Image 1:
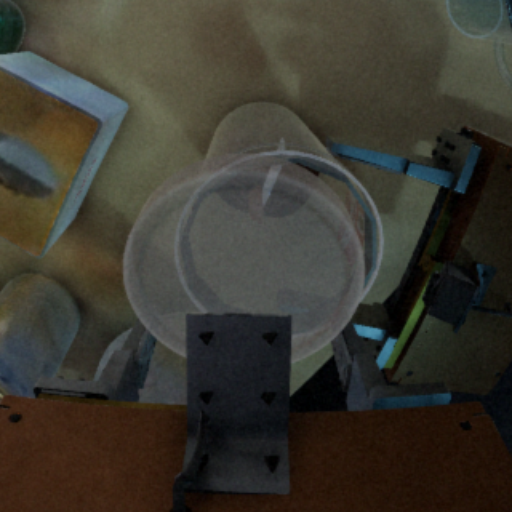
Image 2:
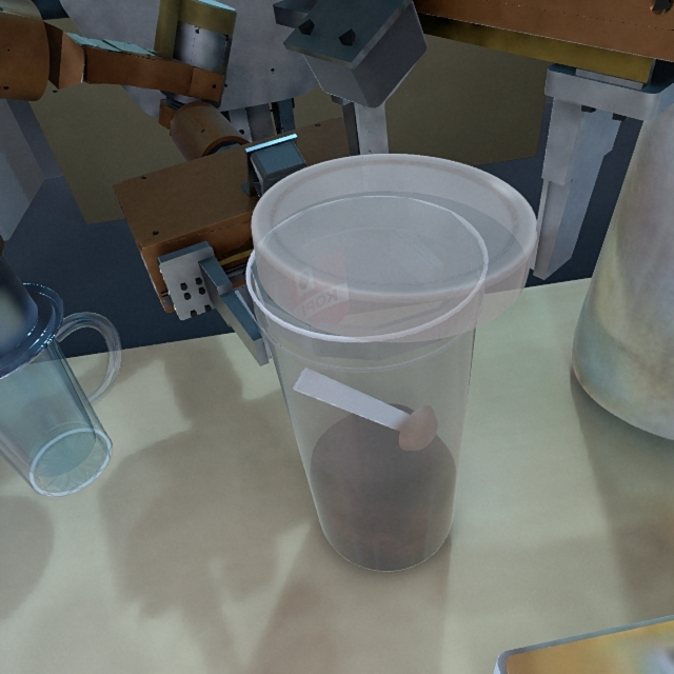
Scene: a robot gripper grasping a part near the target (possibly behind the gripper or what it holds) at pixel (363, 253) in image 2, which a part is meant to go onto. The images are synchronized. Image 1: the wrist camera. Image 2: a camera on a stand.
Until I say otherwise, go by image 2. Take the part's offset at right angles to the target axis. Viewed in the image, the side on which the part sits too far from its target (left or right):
Right
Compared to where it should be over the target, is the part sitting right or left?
right
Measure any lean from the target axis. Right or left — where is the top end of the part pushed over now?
It is pushed over to the right.
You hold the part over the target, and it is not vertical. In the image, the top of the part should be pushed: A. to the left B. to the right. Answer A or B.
A
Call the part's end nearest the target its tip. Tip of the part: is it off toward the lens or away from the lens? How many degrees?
Toward the lens, 1.7°
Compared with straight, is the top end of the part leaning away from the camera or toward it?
Away
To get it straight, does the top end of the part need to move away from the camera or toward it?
Toward
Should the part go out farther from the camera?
Yes
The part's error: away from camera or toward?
Toward the camera.
